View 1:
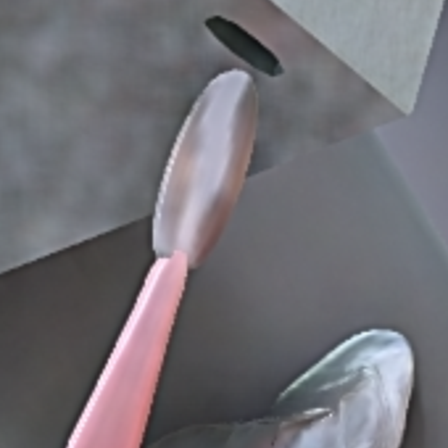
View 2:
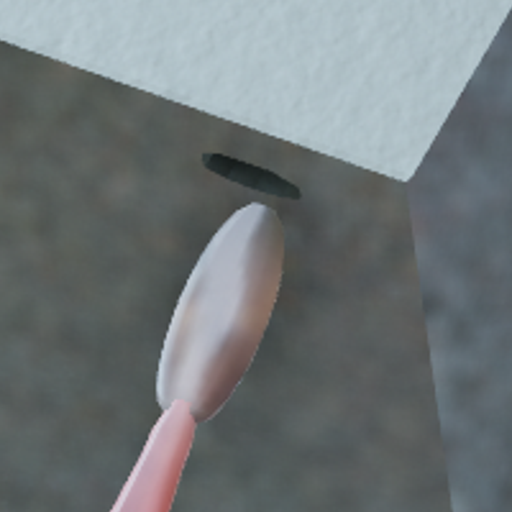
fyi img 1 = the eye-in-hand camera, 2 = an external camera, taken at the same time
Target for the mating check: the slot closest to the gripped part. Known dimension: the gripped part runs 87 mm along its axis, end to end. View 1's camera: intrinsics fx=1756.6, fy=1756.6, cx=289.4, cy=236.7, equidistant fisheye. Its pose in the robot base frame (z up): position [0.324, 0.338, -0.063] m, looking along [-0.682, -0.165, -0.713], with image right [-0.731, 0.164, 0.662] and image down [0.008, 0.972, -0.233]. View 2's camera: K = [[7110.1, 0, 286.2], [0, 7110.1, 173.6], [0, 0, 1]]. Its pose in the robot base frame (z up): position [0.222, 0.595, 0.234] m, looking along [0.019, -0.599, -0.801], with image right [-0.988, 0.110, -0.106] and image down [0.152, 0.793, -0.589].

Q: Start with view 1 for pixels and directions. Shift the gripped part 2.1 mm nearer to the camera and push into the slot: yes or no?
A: No. Tilt the gripped part's tail end 11 deg nearer to the camera, pivoting on its leading end. Then make that move, and slide it straight in.
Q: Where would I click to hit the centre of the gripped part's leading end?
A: (241, 75)
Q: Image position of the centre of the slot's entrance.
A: (245, 46)
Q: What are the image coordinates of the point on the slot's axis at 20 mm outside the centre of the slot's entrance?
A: (167, 259)
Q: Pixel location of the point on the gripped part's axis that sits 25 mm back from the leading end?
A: (134, 367)
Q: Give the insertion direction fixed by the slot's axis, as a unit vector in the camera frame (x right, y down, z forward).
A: [0.26, -0.82, 0.51]
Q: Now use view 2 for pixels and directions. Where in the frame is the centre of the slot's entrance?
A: (251, 176)
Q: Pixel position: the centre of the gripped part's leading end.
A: (264, 209)
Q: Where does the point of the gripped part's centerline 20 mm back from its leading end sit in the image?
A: (161, 462)
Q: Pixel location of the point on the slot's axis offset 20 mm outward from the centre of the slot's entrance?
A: (117, 397)
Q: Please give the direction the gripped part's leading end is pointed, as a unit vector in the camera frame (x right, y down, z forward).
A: [0.35, -0.86, 0.38]
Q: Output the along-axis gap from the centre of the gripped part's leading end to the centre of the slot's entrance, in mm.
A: 1.3 mm
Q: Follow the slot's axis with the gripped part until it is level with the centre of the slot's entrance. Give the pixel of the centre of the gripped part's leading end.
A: (272, 196)
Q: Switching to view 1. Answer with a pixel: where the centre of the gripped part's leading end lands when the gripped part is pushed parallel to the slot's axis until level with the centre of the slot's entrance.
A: (245, 63)
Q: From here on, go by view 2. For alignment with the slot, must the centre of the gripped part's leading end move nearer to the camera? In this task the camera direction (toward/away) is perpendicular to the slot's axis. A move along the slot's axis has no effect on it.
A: yes
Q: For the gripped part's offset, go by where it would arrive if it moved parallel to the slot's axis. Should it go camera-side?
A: Yes.
